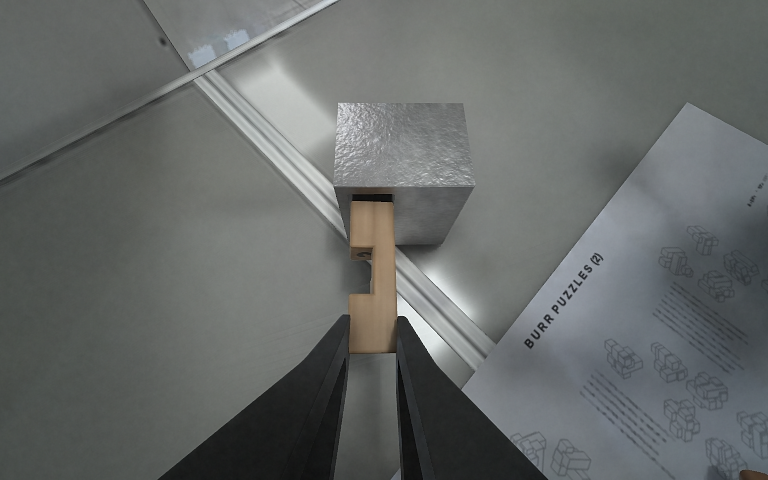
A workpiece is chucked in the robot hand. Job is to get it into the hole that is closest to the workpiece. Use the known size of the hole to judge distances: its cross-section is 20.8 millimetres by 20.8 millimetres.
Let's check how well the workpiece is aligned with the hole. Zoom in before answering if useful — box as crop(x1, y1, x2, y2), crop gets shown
crop(230, 150, 470, 390)
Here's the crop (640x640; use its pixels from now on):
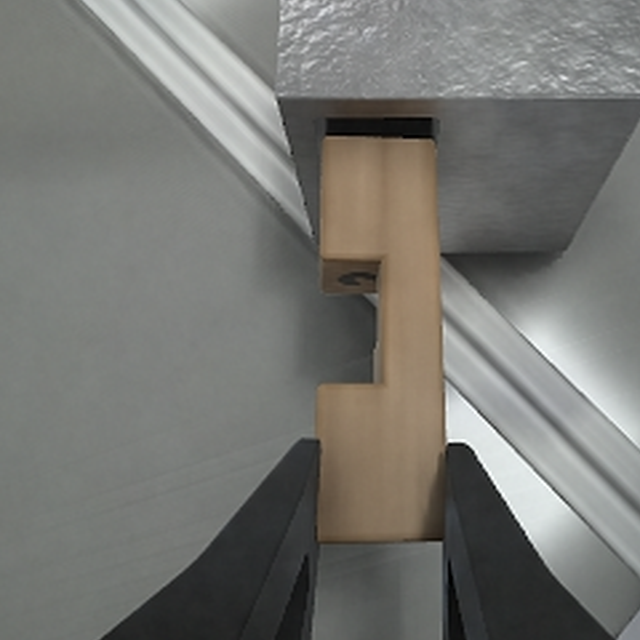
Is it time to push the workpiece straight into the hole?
No. Twist the workpiece 6° counterclockwise, as seen from its tail end. Then push it straight in.
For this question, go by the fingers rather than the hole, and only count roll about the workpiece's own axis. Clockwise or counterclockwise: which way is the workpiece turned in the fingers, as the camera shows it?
clockwise
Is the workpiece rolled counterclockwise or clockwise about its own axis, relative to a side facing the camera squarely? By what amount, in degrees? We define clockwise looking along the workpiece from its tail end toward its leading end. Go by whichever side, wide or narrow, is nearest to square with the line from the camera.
clockwise, 4°
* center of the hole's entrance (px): [377, 148]
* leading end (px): [375, 161]
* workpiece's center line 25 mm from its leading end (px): [376, 298]
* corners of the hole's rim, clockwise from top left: [312, 117], [440, 117], [434, 175], [323, 175]
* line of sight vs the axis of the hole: 61°
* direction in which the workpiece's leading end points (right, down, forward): [-0.02, -0.93, 0.36]
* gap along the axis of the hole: 2 mm
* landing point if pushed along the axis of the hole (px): [376, 149]
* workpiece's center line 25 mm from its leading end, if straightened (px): [375, 298]
